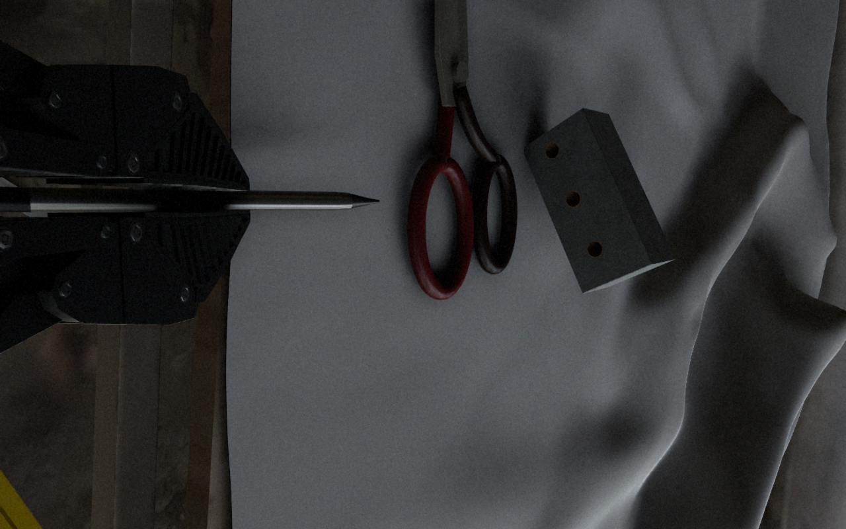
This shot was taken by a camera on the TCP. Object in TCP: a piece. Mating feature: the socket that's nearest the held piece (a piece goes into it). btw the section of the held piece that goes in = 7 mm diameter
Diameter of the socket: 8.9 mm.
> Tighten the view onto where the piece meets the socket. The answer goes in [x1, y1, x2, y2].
[250, 0, 680, 430]
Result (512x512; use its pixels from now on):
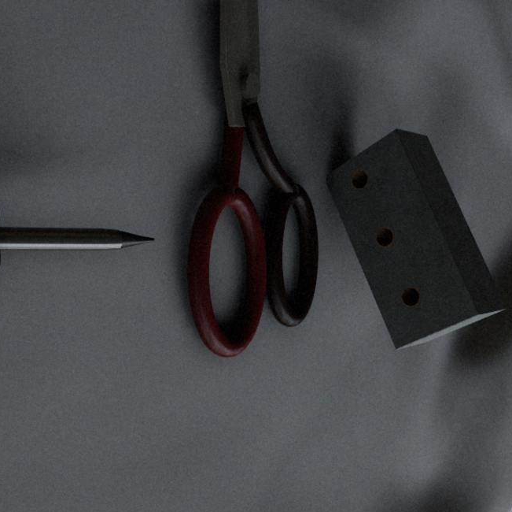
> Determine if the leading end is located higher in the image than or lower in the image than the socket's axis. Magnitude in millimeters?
0.2 mm lower
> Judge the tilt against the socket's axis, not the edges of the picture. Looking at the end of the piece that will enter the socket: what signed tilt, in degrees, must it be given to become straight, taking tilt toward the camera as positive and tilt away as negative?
-13°
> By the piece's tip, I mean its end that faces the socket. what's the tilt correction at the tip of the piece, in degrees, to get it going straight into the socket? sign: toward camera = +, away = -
-13°
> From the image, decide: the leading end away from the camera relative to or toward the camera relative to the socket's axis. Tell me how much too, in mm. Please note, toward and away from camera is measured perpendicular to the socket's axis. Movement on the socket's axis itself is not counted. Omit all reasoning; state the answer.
3.4 mm away
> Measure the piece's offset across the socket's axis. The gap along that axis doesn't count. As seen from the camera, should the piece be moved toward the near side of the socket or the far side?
near
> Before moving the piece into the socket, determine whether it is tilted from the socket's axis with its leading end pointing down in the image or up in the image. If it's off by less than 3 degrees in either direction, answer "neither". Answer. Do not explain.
neither
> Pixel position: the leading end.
[154, 239]
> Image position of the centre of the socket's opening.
[384, 237]
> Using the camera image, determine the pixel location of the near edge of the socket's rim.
[392, 237]
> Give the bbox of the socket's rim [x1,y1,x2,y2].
[376, 228, 392, 246]
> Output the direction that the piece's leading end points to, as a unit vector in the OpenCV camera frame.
[0.83, -0.06, 0.56]
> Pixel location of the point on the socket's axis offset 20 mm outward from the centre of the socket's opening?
[364, 237]
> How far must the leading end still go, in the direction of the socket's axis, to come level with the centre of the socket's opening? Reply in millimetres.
156.7 mm
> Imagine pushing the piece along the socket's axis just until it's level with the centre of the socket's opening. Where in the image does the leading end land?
[378, 237]
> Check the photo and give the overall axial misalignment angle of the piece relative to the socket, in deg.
13
